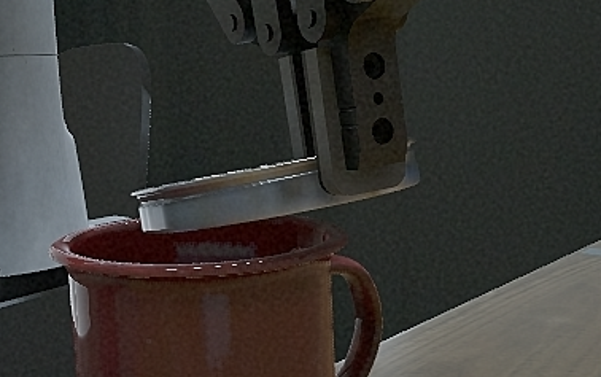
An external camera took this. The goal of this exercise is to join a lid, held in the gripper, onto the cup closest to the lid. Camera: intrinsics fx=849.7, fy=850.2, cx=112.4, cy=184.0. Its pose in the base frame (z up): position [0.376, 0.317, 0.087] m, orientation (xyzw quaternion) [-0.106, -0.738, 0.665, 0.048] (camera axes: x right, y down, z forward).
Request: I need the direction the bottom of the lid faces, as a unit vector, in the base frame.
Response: [-0.09, 0.14, -0.99]
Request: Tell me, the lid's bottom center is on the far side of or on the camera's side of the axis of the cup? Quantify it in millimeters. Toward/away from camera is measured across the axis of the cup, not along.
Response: Hard to tell from this view: probably between 12.0 mm to the camera's side and 0.0 mm. A closer look or another angle would help.
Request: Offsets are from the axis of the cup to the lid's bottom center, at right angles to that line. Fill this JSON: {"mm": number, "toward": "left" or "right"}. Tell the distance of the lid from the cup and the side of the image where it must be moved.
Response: {"mm": 25.9, "toward": "left"}
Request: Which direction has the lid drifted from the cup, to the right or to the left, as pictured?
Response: It has drifted to the right.
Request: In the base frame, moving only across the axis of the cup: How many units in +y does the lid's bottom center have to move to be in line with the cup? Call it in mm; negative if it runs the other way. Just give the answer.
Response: -13.5
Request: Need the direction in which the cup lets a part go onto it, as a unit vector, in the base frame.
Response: [0.00, 0.00, -1.00]
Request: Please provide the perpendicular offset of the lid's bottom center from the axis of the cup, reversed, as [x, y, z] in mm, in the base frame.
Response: [22.6, -13.5, 0.0]
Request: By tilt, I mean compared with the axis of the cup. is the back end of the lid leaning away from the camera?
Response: yes
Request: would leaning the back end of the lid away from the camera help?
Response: no
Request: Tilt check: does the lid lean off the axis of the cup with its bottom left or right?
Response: Right
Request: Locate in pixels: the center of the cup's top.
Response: (195, 234)
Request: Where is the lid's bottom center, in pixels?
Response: (277, 207)
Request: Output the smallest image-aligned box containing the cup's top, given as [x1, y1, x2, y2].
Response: [49, 211, 346, 265]
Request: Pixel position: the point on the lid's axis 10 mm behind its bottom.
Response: (271, 175)
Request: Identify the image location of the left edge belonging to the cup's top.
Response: (52, 240)
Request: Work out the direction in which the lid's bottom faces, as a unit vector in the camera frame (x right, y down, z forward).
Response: [0.19, 0.98, -0.01]
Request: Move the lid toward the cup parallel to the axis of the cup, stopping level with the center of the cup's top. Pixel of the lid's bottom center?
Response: (279, 233)
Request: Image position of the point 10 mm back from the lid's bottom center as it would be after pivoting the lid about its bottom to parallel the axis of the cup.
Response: (276, 175)
